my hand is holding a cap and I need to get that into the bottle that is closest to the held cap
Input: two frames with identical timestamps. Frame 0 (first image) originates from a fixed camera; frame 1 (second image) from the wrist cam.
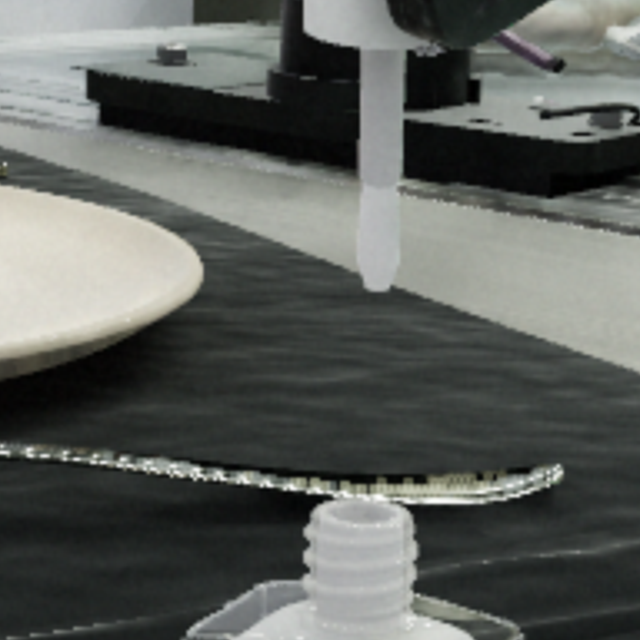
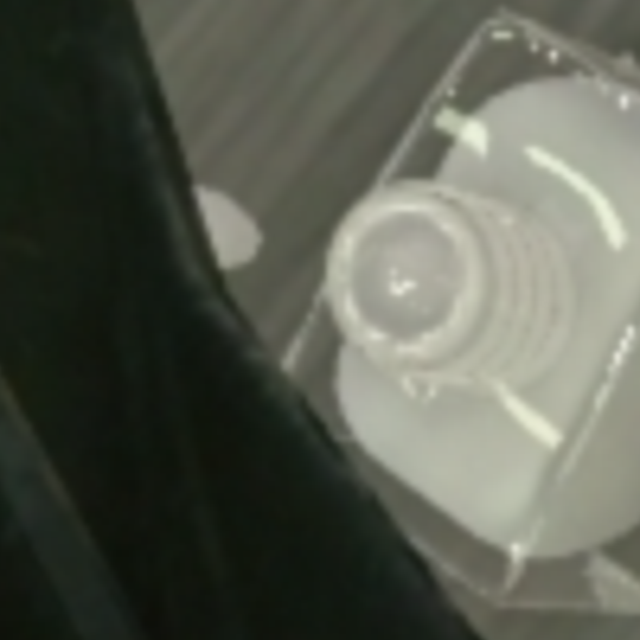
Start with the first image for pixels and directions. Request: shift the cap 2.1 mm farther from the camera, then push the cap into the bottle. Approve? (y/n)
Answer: No. That move goes the wrong way. Swing the cap's rear end 8° farther from the camera, pivoting on its leading end. Shift the cap 2.1 mm closer to the camera. Then push it straight in.
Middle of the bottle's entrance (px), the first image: (362,511)
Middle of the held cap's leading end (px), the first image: (377,287)
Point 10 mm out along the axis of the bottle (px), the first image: (367,420)
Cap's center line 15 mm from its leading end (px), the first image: (380,148)
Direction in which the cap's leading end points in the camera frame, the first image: [-0.06, 0.93, 0.36]
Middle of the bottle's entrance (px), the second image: (401,275)
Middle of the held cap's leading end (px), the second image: (244,241)
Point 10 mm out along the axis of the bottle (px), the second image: (325,256)
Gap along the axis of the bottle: 23.7 mm
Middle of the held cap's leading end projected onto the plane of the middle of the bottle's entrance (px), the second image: (432,287)
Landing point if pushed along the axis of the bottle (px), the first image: (366,505)
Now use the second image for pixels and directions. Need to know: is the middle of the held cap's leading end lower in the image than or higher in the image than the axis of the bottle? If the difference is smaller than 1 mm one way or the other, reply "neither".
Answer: neither
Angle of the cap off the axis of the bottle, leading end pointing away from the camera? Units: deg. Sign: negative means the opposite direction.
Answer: -8
